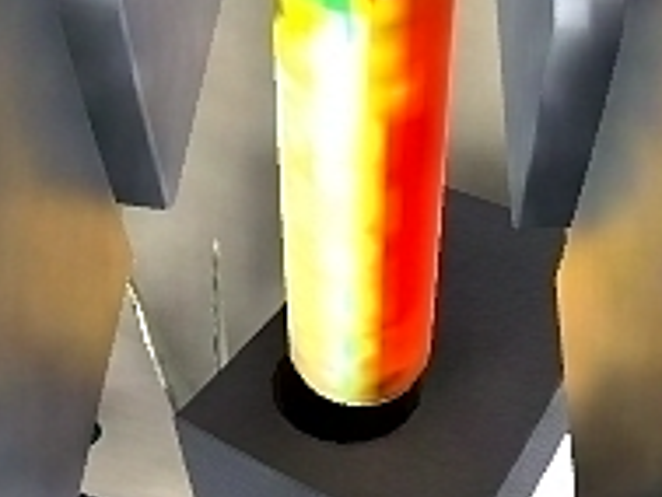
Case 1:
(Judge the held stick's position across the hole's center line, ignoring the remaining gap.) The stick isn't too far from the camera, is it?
Yes, it is.
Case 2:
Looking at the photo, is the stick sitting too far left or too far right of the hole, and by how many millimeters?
Too far right, 1.7 mm
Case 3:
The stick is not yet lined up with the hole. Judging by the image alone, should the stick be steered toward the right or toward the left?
Toward the left
